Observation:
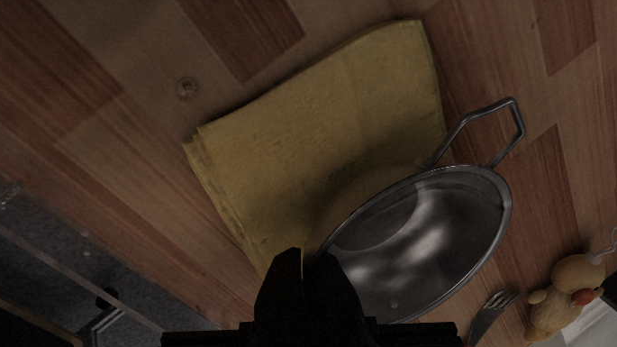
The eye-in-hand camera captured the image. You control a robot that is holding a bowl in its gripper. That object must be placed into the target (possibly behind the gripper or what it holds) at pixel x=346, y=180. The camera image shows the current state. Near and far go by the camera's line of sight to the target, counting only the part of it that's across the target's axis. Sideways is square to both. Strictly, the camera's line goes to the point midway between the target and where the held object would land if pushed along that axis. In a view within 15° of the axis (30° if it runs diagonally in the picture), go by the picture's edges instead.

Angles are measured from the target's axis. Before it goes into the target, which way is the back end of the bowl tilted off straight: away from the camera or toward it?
The back end is tilted 7° away from the camera.
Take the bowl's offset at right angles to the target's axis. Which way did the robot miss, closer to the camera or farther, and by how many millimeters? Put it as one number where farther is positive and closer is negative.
+21.7 mm
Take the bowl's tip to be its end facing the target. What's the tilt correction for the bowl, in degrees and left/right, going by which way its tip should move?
5° left
